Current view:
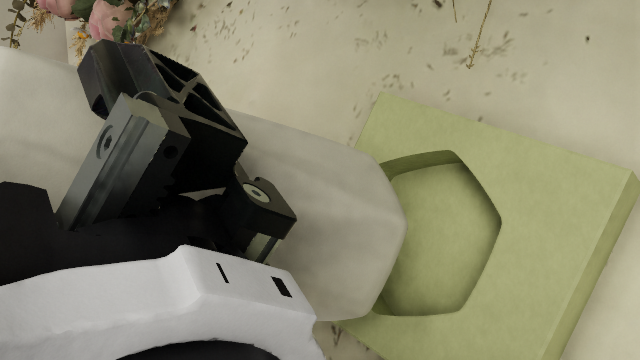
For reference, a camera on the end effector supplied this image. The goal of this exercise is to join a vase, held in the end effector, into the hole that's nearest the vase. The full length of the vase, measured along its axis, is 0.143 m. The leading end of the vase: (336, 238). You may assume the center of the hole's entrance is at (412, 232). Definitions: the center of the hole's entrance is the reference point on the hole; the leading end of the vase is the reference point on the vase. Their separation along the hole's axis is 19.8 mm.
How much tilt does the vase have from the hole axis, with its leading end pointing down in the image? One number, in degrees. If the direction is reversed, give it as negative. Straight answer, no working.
0

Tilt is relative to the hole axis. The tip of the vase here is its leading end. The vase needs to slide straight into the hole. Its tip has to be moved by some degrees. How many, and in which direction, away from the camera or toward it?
8 degrees, away from the camera.

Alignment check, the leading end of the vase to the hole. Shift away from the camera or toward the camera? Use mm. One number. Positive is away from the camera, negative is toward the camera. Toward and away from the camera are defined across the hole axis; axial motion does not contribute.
-22.1

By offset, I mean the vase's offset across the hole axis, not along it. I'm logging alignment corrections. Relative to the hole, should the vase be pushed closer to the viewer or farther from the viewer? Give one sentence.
It should be pushed closer to the viewer.
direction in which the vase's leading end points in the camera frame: [0.69, 0.28, 0.67]
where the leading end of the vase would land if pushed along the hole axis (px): (362, 246)
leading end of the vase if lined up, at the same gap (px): (389, 222)
